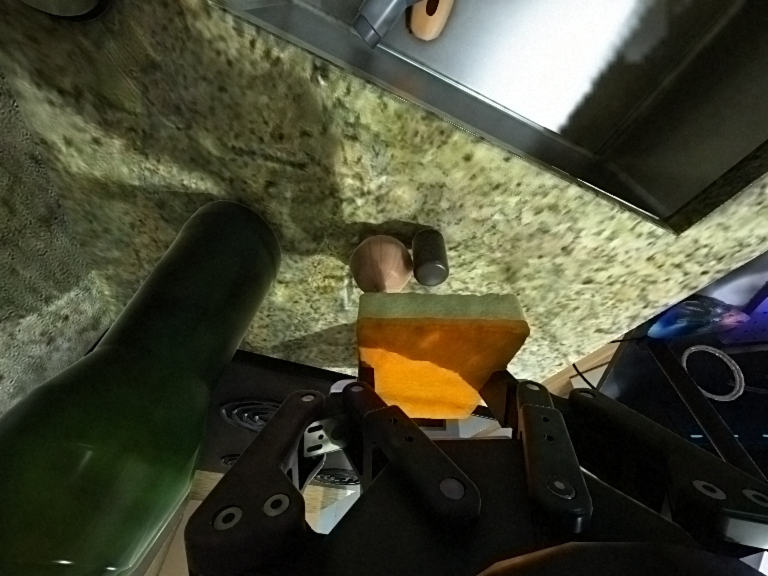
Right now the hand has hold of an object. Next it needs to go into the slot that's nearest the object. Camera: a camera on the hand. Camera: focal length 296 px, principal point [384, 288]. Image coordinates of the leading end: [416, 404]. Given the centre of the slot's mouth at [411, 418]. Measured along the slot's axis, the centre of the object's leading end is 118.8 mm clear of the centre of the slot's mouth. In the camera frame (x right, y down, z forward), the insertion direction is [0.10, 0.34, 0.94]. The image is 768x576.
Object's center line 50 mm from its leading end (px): [424, 375]
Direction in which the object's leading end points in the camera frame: [-0.01, 0.64, 0.77]
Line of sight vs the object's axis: 19.2°
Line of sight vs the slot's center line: 4.0°
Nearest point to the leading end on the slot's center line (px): [408, 431]
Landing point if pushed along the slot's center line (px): [415, 401]

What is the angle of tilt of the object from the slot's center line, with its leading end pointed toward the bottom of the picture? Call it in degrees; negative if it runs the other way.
19.9

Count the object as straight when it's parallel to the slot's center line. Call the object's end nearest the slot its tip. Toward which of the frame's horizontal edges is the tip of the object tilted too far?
Toward the bottom edge

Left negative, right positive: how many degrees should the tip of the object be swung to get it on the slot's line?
6.0°

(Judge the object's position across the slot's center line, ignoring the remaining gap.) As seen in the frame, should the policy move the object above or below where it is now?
Below

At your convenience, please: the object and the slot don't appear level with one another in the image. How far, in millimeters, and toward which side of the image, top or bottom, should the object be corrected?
Toward the bottom, 17 mm

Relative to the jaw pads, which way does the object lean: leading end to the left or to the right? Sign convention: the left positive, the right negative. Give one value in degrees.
-2.3
